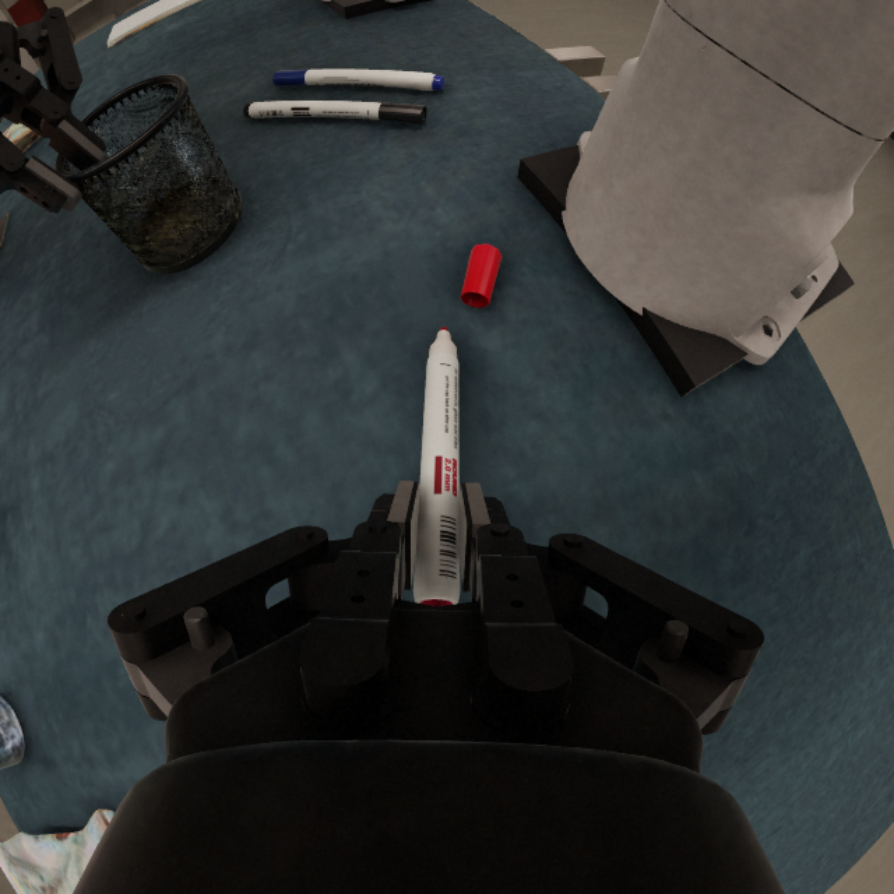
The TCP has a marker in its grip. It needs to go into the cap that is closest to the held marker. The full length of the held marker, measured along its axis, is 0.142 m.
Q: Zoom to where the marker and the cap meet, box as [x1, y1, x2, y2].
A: [390, 260, 530, 400]
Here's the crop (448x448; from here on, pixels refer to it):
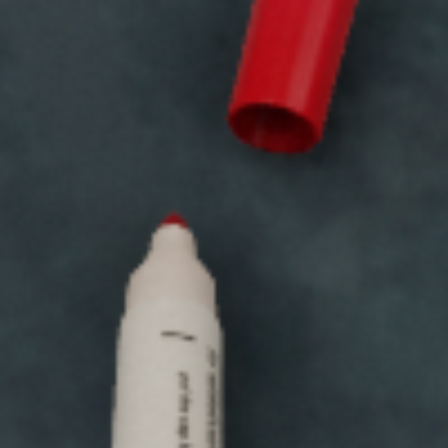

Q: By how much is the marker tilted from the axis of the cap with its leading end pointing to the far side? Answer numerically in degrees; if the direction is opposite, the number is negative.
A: 23

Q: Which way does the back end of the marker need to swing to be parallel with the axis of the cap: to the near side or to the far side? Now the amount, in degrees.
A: Far side, 23°

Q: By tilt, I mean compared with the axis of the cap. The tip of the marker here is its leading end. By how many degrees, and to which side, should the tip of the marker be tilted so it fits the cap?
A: 9° to the right

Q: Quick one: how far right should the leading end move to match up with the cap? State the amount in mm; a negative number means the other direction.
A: 11.6

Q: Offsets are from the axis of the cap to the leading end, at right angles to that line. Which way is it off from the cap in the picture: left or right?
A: Left

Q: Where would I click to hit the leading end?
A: (173, 216)

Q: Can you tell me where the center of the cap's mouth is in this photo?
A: (273, 128)

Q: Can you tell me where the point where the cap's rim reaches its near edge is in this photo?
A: (279, 107)

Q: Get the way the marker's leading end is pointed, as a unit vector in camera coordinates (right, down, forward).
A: [0.01, -0.82, 0.58]

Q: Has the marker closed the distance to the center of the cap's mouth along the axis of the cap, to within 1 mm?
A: No

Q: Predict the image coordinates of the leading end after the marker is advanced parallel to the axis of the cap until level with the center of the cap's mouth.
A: (201, 117)

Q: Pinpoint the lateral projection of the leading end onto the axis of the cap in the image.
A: (248, 229)
